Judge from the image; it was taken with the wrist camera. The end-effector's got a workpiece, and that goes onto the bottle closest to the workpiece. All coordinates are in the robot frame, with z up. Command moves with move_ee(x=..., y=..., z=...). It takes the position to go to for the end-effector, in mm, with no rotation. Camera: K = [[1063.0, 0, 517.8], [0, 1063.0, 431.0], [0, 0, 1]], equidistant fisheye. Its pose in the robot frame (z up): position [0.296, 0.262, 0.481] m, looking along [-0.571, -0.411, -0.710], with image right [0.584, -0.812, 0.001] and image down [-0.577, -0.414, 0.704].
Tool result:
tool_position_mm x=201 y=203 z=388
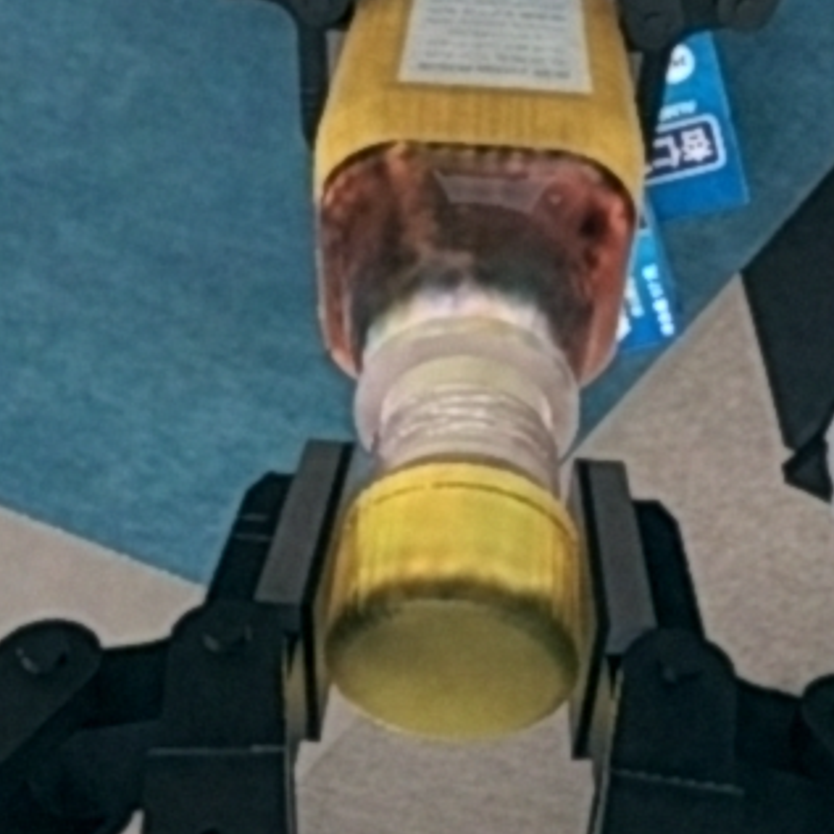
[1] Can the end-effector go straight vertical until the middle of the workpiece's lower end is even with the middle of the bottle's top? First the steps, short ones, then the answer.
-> Now at x=201 y=203 z=388
Move by x=0 y=0 z=-7
x: 201 + 0 = 201
y: 203 + 0 = 203
z: 388 - 7 = 381
So: move_ee(x=201, y=203, z=381)
